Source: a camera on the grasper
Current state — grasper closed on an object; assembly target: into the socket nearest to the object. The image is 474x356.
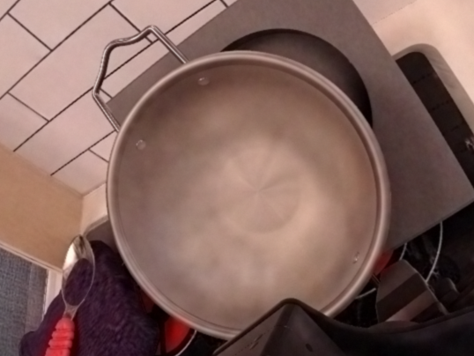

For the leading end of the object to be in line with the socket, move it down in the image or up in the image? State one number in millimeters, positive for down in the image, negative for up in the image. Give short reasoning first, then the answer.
Leading end at (258, 190), socket at (276, 122)
Gap along the axis ≈ 10.6 mm
Pushed straight in, it lands at (265, 186)
Its miss has a component of 64.4 px down in the image
Scale that way ≈ 2.45 px/mm
Offset = 64.4 / 2.45 = 26.3 mm
Final answer: -26.3

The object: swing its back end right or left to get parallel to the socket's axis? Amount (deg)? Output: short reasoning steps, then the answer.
Leading end at (258, 190)
30 mm back along its center line: (235, 203)
If it were straight, that would be at (233, 204)
The difference has a component of 2.0 px right
At about 2.92 px/mm, that's 2.0 / 2.92 = 0.7 mm
Its back end leans asin(0.7 / 30) = 1° that way, so its leading end points left
Final answer: 1 degree left
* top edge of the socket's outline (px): (276, 28)
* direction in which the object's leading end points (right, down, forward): [0.22, -0.05, 0.97]
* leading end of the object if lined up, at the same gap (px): (269, 123)
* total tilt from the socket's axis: 2 degrees
